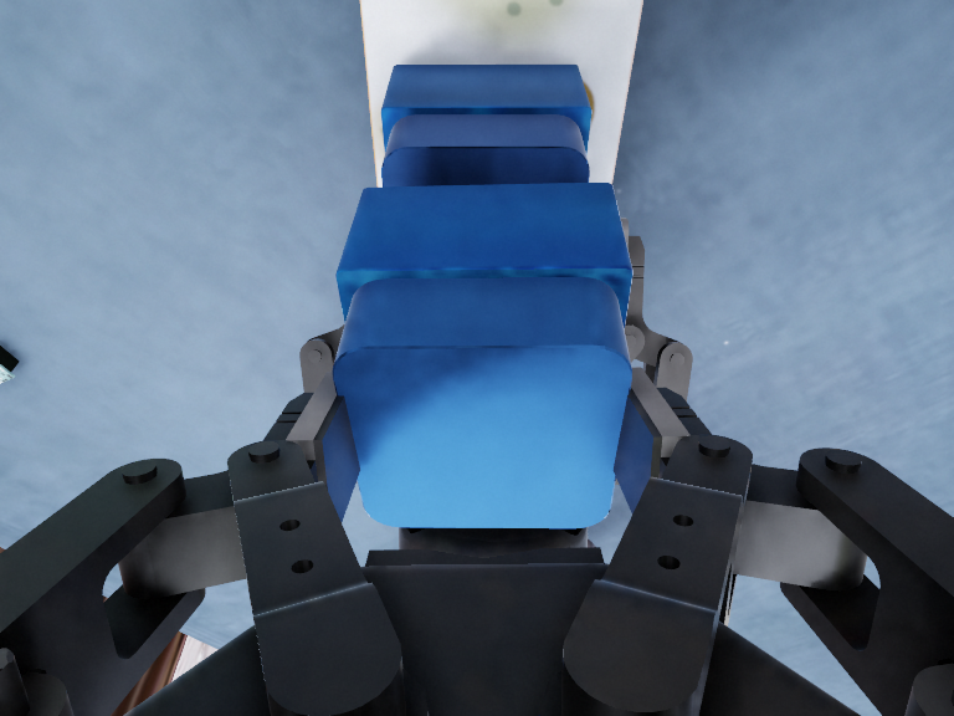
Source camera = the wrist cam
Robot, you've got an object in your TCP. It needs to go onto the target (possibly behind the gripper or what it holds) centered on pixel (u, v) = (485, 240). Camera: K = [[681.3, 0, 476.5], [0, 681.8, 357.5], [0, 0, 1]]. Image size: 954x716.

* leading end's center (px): (489, 288)
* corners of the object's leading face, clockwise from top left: (360, 186), (614, 182), (593, 371), (390, 372)
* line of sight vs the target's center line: 32 deg
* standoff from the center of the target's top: 21 mm
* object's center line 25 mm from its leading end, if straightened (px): (489, 345)
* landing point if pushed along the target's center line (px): (489, 248)

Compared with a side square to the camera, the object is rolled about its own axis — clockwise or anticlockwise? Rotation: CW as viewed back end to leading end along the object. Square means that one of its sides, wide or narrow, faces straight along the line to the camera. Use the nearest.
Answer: anticlockwise

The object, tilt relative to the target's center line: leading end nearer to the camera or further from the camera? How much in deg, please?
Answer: 0 deg

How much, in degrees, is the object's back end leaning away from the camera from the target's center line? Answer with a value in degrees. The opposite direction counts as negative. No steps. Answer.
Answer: 0

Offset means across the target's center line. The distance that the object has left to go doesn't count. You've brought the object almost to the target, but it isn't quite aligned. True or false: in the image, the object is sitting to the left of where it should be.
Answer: False

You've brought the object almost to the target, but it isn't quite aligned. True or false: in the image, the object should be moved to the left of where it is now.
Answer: True

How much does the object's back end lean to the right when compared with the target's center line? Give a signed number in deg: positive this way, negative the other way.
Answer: -1

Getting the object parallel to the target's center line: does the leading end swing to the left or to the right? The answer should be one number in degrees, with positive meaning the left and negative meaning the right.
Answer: 1

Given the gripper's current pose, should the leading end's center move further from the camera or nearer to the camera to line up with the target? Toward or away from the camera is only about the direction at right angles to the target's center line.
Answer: nearer

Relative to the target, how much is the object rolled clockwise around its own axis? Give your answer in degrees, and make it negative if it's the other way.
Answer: -1
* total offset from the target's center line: 3 mm
